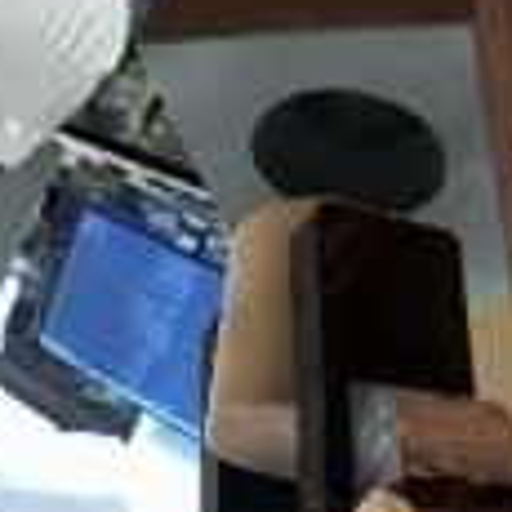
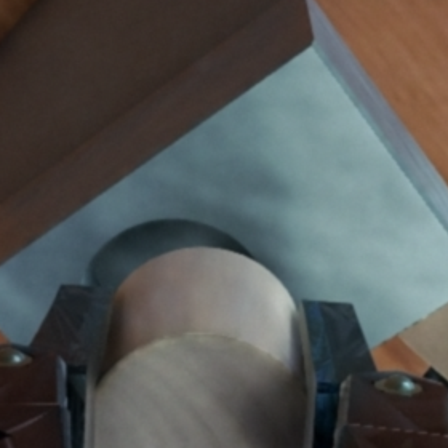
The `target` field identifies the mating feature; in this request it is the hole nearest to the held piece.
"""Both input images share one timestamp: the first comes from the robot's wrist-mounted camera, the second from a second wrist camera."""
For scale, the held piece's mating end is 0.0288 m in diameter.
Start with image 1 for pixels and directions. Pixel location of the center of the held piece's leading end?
(330, 253)
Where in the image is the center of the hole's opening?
(347, 159)
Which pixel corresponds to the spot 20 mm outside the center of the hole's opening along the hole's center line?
(325, 271)
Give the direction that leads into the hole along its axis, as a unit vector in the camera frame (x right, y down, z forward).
[0.13, -0.83, 0.54]
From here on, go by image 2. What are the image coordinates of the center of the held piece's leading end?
(202, 338)
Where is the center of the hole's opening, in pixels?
(174, 304)
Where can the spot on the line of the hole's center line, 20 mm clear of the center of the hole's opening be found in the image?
(167, 371)
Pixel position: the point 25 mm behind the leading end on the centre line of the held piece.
(197, 422)
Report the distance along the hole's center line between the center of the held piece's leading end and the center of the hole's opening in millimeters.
14 mm
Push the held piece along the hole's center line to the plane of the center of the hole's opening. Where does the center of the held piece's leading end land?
(204, 295)
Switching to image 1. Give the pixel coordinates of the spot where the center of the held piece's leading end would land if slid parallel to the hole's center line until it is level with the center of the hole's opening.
(345, 181)
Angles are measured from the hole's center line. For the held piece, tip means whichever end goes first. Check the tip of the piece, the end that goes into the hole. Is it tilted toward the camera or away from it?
Toward the camera
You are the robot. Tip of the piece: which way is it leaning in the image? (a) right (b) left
b
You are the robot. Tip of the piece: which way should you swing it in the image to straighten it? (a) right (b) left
a
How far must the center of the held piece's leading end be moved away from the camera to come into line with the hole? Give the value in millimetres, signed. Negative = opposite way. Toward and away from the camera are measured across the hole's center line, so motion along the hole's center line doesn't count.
-5
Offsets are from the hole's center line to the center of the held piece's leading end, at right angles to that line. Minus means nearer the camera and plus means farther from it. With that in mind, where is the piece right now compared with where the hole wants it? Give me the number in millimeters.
+5 mm
